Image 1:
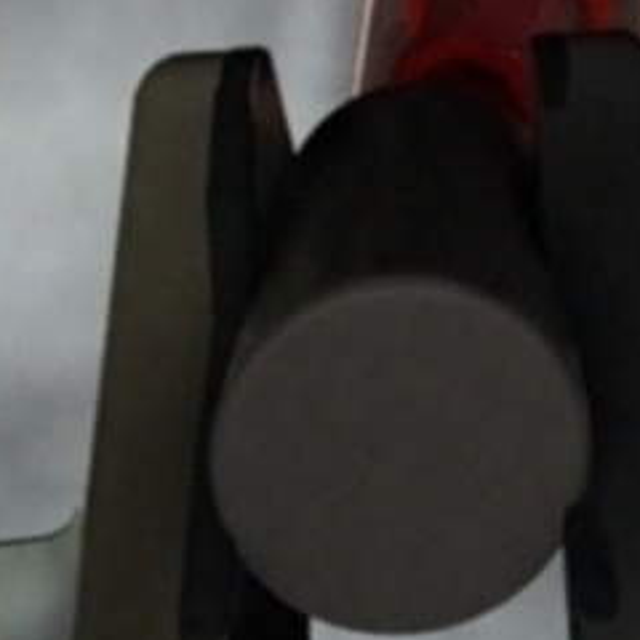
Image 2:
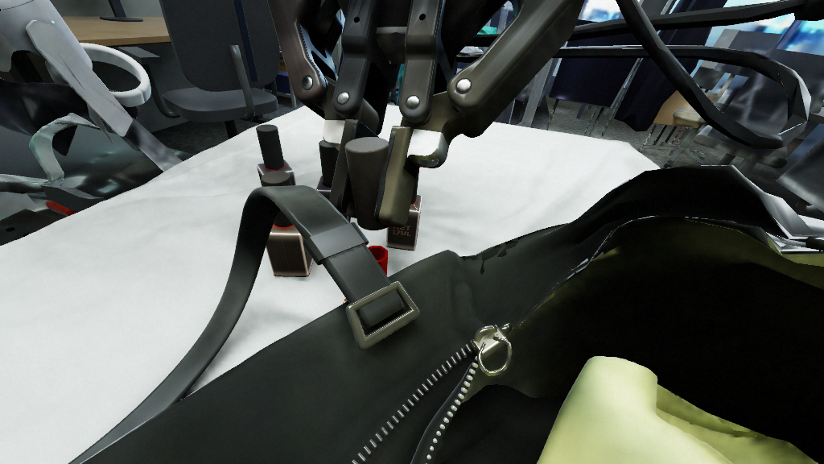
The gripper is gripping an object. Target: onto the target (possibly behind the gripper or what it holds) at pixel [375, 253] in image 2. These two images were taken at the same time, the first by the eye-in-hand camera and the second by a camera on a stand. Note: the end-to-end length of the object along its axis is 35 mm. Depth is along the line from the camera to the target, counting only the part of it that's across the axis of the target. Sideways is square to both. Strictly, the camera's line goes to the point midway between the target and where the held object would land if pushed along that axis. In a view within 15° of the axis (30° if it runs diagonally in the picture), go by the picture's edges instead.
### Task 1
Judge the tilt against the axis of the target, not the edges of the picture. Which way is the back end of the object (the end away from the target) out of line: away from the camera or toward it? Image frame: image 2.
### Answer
Away from the camera
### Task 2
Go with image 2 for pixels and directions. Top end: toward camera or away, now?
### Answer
away
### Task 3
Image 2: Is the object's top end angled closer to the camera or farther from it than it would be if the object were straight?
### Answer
It's angled farther from the camera.
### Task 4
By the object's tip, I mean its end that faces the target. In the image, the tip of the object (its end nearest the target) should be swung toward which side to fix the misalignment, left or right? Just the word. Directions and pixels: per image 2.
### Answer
left
